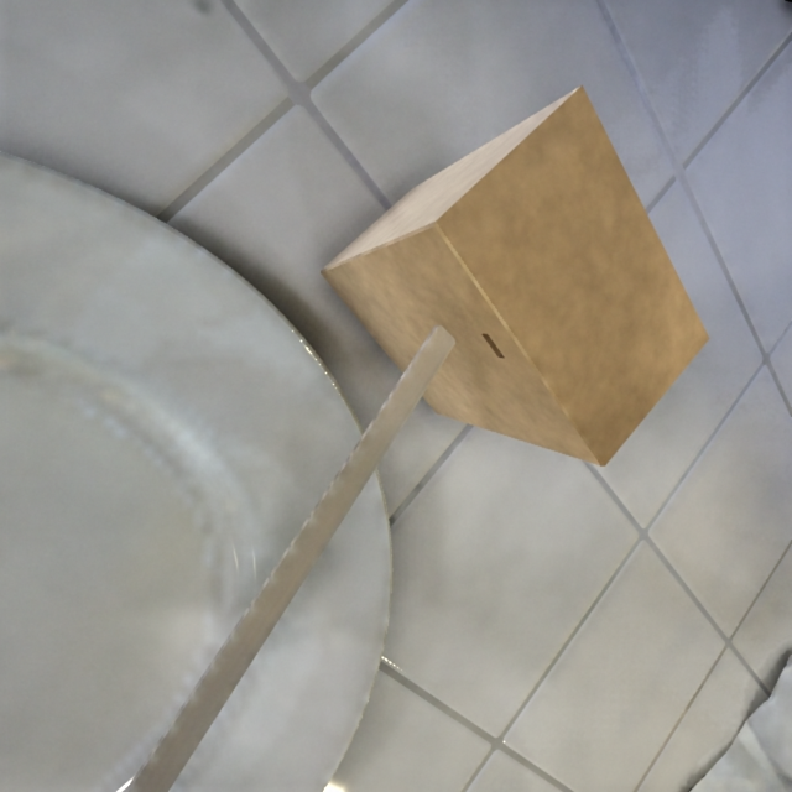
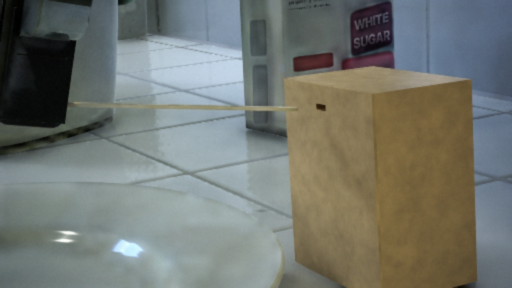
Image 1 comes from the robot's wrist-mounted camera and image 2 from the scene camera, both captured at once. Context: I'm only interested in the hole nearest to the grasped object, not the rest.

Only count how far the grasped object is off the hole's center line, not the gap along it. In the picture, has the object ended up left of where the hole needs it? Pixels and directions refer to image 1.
Yes
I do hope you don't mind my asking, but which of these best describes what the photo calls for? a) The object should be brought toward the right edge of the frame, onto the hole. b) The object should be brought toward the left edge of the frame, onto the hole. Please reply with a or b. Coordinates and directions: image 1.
a
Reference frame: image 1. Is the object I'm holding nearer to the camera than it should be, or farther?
It's nearer than it should be.
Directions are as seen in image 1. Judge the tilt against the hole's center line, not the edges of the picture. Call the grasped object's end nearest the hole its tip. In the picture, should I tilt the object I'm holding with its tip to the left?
No
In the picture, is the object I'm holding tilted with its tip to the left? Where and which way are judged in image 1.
Yes
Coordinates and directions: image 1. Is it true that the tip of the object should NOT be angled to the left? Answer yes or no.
yes
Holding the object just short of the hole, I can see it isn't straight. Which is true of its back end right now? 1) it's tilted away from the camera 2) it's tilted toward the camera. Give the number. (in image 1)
2
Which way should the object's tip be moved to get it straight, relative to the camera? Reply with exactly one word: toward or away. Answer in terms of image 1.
toward
